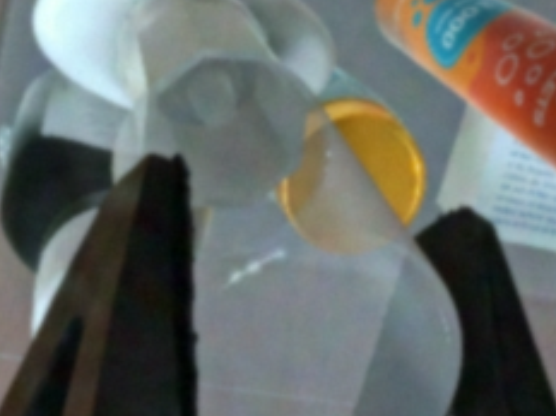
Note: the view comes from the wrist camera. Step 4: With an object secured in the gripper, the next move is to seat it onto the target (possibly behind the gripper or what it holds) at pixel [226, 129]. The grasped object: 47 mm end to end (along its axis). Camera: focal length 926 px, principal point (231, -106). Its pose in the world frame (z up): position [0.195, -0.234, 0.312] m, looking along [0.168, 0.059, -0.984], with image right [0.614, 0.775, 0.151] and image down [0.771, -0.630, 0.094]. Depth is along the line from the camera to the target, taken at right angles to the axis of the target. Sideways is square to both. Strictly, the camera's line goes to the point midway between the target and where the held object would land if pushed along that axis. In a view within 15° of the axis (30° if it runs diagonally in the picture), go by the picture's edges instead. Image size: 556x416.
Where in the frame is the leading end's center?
(223, 157)

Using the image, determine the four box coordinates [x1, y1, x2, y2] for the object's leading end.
[111, 52, 329, 258]

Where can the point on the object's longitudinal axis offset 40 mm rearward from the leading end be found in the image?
(301, 339)

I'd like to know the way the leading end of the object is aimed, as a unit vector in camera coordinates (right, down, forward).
[-0.21, -0.18, 0.96]

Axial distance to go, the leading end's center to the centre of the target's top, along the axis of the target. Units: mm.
6 mm

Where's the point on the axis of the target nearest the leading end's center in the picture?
(231, 143)

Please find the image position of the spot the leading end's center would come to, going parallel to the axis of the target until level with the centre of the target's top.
(217, 143)

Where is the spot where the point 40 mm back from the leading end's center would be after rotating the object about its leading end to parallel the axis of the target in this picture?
(280, 307)

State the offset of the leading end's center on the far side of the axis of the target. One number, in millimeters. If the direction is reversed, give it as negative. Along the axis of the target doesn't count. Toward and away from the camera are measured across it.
+2

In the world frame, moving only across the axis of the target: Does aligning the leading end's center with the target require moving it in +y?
yes

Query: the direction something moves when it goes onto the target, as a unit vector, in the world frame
[0.00, 0.00, -1.00]

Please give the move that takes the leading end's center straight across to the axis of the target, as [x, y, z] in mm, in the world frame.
[-0.9, 2.3, 0.0]

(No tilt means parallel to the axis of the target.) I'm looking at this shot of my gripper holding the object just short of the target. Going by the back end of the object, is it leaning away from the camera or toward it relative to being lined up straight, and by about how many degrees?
Away from the camera, 6°

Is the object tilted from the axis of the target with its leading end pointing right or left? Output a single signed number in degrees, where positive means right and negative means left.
-1
